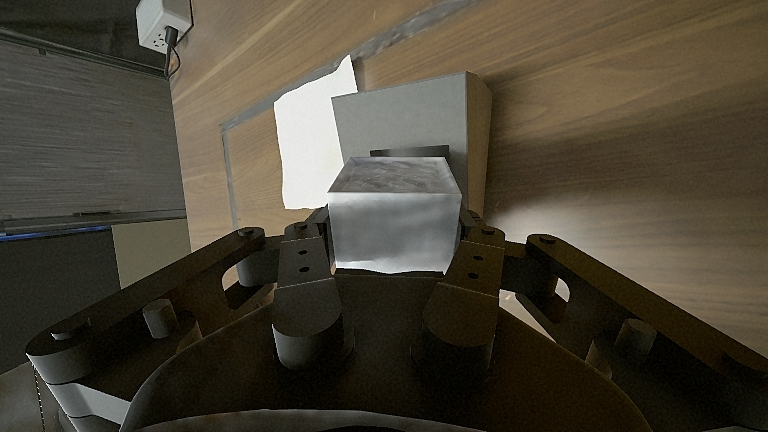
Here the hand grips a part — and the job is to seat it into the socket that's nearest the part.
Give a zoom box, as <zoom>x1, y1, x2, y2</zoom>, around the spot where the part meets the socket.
<zoom>240, 60, 470, 290</zoom>
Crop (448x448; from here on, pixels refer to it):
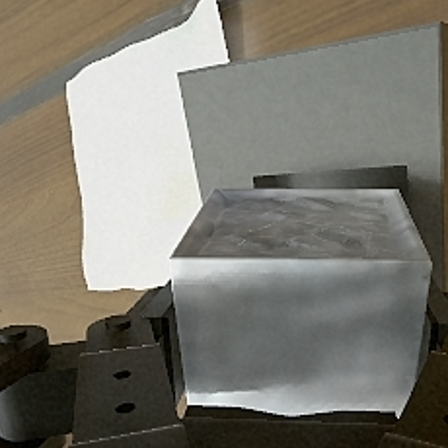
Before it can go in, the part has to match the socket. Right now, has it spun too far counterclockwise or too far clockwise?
clockwise
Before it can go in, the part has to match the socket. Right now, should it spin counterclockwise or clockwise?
counterclockwise
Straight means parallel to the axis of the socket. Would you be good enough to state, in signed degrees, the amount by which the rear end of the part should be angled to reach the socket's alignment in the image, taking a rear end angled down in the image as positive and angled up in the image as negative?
-3.7°
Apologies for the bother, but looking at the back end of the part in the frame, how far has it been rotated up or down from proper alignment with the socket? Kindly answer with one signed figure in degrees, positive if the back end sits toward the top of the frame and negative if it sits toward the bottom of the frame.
-3.7°
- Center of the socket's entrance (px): [331, 247]
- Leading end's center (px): [304, 268]
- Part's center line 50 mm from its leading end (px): [297, 362]
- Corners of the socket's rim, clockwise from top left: [252, 176], [407, 164], [414, 320], [273, 311]
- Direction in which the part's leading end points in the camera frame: [0.07, -0.49, 0.87]
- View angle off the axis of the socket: 27.2°
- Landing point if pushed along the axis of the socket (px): [332, 245]
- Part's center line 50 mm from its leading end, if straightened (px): [218, 339]
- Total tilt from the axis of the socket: 22.3°
